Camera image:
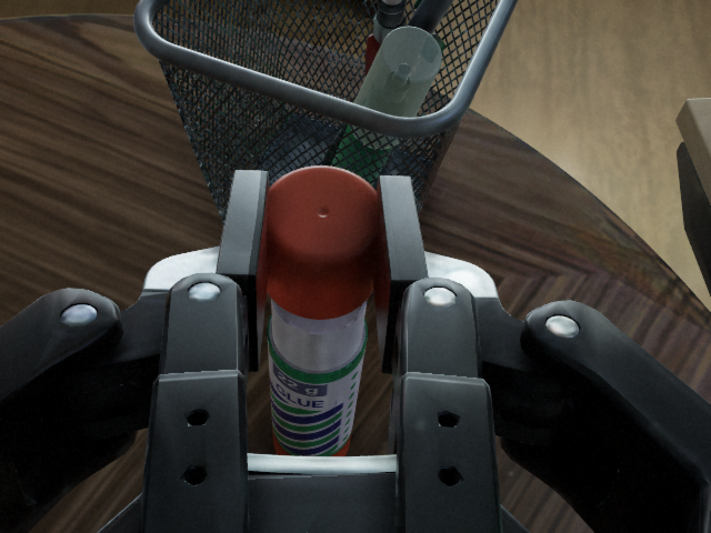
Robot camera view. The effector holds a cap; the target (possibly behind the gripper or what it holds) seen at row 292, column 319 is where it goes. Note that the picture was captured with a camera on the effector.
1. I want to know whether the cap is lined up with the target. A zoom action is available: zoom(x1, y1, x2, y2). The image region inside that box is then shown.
zoom(210, 150, 440, 380)
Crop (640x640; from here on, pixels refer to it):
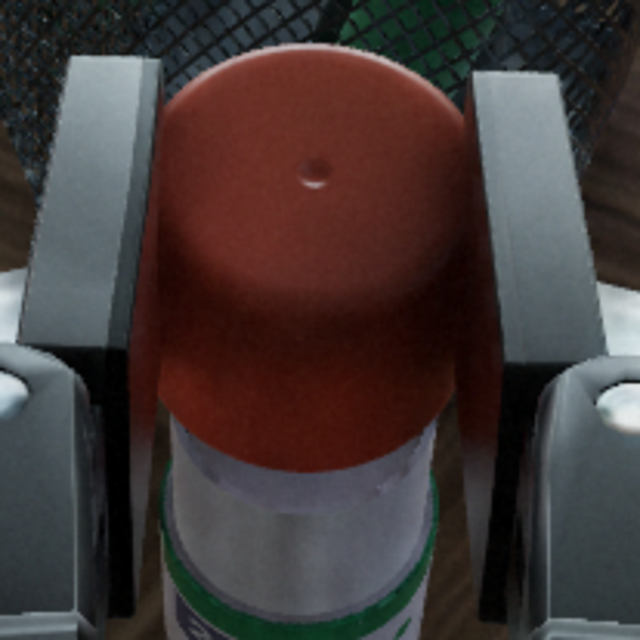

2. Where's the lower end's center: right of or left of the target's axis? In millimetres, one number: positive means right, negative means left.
0

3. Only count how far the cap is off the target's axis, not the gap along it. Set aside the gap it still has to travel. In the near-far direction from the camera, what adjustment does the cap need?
Move it farther from the camera.

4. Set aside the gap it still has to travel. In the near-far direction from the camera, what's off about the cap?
It's too near the camera.

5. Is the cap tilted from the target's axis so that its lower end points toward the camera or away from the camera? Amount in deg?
0.3° away

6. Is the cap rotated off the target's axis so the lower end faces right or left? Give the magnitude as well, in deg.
0.5° left
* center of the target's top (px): (304, 395)
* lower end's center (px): (303, 331)
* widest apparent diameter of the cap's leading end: 326 px
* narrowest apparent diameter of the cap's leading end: 274 px
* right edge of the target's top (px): (440, 402)
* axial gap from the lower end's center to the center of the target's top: 14 mm
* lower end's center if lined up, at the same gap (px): (309, 304)
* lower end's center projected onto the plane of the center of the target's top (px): (299, 421)
